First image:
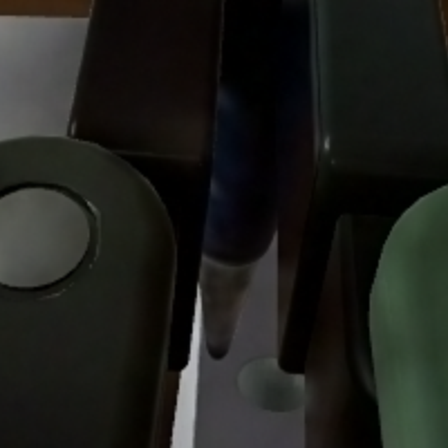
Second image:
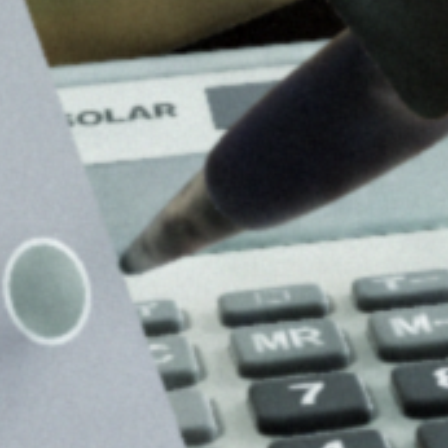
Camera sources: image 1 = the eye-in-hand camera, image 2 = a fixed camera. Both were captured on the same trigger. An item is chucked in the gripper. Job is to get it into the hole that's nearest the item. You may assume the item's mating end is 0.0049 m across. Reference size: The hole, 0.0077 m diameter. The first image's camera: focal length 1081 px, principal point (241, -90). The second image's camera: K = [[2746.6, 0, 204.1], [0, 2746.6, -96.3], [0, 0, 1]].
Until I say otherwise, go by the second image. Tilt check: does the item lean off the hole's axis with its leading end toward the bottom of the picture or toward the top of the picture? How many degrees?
Down, 12 deg

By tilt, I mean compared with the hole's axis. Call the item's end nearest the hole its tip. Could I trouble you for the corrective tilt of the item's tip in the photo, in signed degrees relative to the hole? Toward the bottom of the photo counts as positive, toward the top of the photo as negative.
-12°

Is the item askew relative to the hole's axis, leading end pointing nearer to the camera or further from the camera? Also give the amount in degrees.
Further, 1 deg

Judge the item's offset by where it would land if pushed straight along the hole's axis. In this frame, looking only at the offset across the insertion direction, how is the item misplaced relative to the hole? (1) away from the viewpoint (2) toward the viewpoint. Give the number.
1

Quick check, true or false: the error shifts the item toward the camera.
False
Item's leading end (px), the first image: (216, 354)
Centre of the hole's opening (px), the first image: (275, 384)
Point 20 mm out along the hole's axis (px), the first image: (298, 217)
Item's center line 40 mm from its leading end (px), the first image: (256, 45)
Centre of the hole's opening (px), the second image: (47, 291)
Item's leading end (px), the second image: (124, 267)
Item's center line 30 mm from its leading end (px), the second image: (338, 118)
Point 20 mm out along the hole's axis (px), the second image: (204, 248)
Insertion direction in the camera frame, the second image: [-0.63, 0.26, 0.73]
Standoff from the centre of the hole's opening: 3 mm
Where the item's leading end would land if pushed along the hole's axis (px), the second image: (105, 272)
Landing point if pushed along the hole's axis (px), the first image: (214, 374)

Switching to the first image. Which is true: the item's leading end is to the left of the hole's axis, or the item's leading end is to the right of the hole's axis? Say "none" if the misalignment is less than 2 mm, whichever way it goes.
Left

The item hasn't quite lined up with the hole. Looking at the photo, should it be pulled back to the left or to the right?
It should be pulled back to the right.
